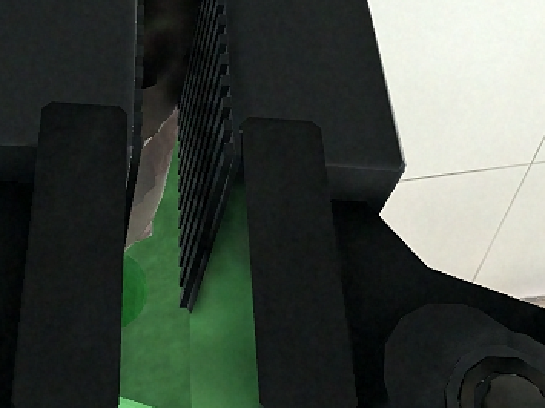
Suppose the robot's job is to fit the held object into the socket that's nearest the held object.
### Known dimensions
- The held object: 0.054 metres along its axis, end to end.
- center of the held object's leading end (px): x=119, y=241
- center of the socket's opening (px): x=95, y=289
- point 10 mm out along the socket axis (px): x=97, y=230
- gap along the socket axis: 11 mm
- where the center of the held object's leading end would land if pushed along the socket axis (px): x=116, y=309

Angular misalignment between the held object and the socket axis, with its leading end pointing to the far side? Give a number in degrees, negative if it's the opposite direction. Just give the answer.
+5.2

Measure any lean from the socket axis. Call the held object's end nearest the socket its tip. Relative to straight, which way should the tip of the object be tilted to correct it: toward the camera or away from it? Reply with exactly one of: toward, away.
toward

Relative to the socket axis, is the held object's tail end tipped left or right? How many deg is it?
3.7° right

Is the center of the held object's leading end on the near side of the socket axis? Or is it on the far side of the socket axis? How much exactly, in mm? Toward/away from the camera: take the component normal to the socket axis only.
2 mm to the near side

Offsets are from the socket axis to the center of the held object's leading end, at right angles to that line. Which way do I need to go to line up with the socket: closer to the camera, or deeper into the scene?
Deeper into the scene.
